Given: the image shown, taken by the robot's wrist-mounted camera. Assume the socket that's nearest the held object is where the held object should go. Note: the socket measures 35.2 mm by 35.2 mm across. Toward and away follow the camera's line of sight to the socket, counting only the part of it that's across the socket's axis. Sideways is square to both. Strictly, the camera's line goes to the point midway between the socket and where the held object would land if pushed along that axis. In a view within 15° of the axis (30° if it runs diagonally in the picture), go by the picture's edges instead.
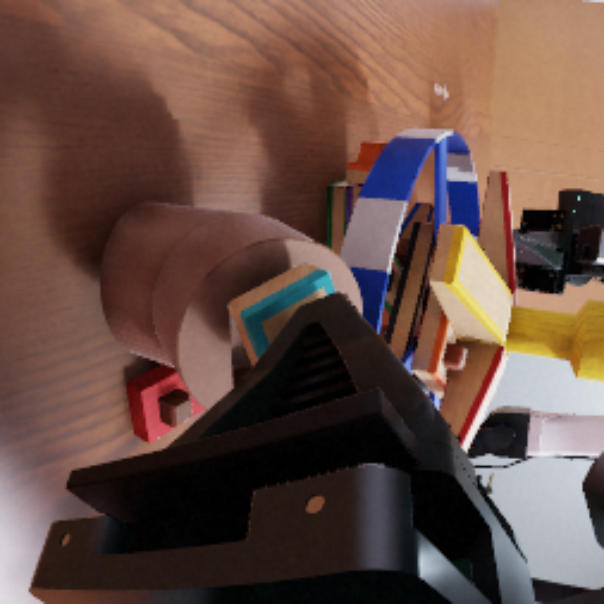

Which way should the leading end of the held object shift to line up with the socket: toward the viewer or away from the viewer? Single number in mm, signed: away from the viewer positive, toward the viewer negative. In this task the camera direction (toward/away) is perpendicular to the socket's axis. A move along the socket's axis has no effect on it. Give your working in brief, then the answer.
Leading end at (280, 320), socket at (276, 337)
Gap along the axis ≈ 8.2 mm
Pushed straight in, it lands at (270, 311)
Its miss has a component of 22.4 px toward the viewer
Scale that way ≈ 2.29 px/mm
Offset = 22.4 / 2.29 = 9.8 mm
=> 9.8
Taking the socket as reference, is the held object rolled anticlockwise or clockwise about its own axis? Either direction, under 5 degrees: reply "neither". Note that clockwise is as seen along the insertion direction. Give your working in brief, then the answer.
Across its leading end, its midline runs from (241, 342) to (317, 299)
Matched to the socket, that would run from (238, 329) to (319, 311)
So it's rolled about 18° anticlockwise
=> Anticlockwise
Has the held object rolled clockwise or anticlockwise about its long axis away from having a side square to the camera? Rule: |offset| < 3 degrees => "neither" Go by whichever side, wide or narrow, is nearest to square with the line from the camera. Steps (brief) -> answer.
Across its leading end, its midline runs from (241, 342) to (317, 299)
Square to the camera, that would run from (255, 358) to (305, 281)
So it's rolled about 32° clockwise
=> Clockwise
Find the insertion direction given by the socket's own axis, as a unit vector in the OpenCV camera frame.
[-0.51, -0.28, 0.81]
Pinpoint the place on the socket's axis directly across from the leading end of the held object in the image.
(286, 347)
